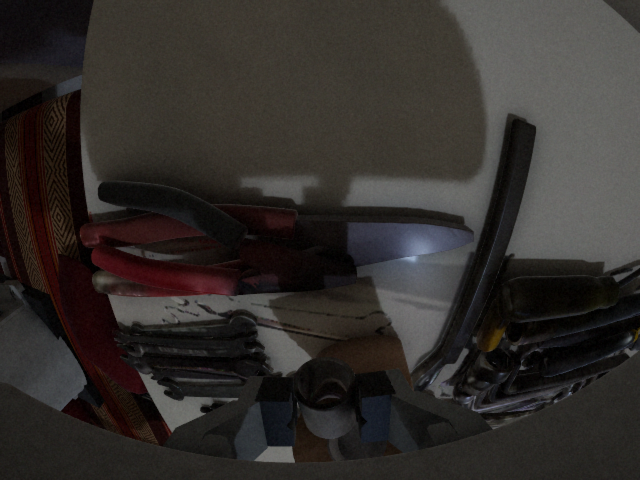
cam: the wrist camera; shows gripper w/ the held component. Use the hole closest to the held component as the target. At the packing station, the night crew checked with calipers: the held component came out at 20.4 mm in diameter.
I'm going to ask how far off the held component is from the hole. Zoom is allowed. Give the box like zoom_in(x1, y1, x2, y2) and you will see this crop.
zoom_in(280, 330, 430, 480)
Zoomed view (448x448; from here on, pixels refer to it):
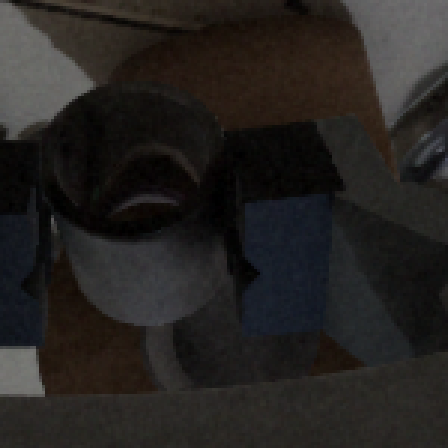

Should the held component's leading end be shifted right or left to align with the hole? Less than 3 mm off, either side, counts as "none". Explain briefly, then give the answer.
Leading end at (151, 256), hole at (228, 336)
Gap along the axis ≈ 15.2 mm
Pushed straight in, it lands at (178, 262)
Its miss has a component of 48.0 px left
Scale that way ≈ 6.9 px/mm
Offset = 48.0 / 6.9 = 7.0 mm
Answer: right

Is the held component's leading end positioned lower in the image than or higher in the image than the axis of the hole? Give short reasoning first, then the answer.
Leading end at (151, 256), hole at (228, 336)
Gap along the axis ≈ 15.2 mm
Pushed straight in, it lands at (178, 262)
Its miss has a component of 77.2 px up in the image
Scale that way ≈ 6.51 px/mm
Offset = 77.2 / 6.51 = 11.9 mm
Answer: higher

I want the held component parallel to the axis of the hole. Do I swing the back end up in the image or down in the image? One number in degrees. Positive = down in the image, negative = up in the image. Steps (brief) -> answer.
Leading end at (151, 256)
20 mm back along its center line: (136, 182)
If it were straight, that would be at (102, 245)
The difference has a component of 64.1 px up in the image
At about 8.64 px/mm, that's 64.1 / 8.64 = 7.4 mm
Its back end leans asin(7.4 / 20) = 22° that way, so its leading end points down in the image
Answer: 22

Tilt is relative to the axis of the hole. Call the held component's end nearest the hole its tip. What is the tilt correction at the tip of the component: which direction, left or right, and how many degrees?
Right, 10°

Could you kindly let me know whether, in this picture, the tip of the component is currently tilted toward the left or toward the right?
The tip is tilted toward the left.
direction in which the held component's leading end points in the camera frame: [0.11, 0.88, 0.47]
